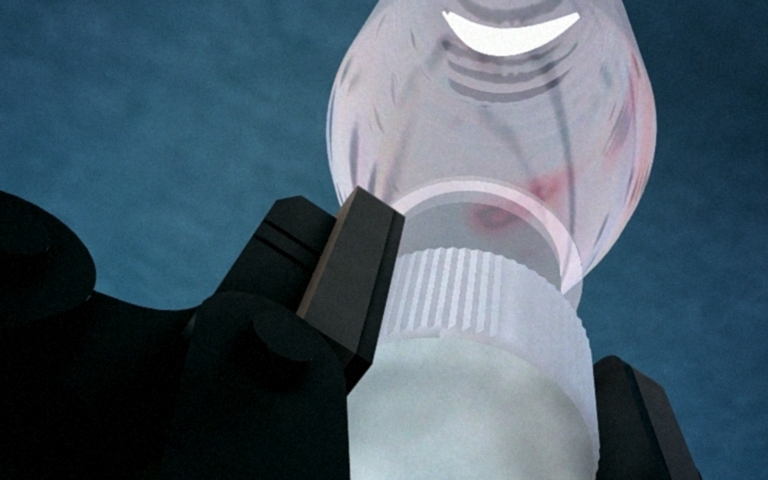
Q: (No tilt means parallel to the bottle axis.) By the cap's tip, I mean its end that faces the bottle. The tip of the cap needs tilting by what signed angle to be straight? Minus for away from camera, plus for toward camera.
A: +3°
